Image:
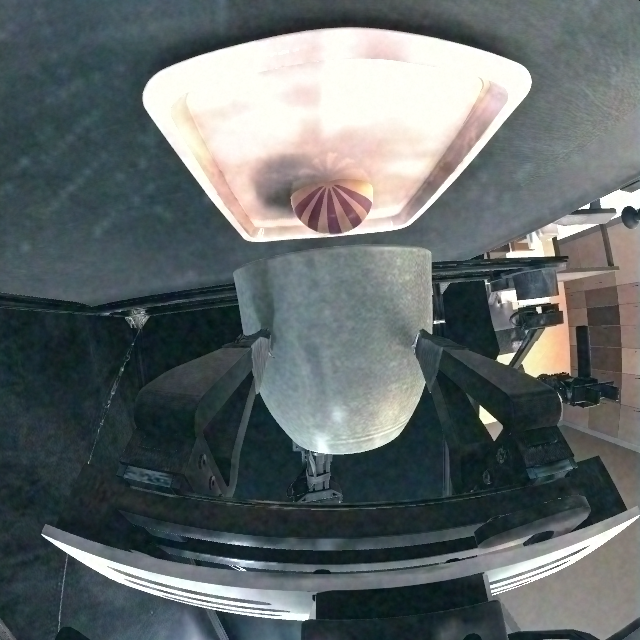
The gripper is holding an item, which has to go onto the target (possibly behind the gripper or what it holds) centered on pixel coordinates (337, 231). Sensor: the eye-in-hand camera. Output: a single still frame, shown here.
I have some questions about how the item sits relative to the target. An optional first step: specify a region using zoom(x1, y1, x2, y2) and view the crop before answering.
zoom(170, 160, 500, 490)
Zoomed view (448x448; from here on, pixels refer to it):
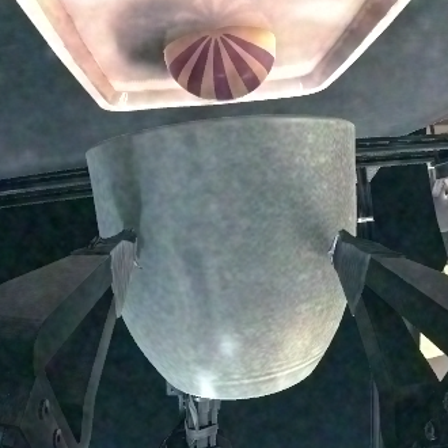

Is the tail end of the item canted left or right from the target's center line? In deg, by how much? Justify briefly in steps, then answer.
Leading end at (221, 137)
50 mm back along its center line: (231, 244)
If it were straight, that would be at (233, 244)
The difference has a component of 2.4 px left
At about 2.15 px/mm, that's 2.4 / 2.15 = 1.1 mm
Its tail end leans asin(1.1 / 50) = 1° that way, so its leading end points right
Answer: left, 1°

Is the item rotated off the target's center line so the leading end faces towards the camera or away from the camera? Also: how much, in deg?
towards, 5°
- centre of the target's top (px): (226, 97)
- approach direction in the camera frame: [-0.11, -0.99, 0.03]
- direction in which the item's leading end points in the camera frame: [-0.09, -0.99, -0.06]
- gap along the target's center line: 21.8 mm
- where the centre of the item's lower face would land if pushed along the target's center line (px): (216, 93)
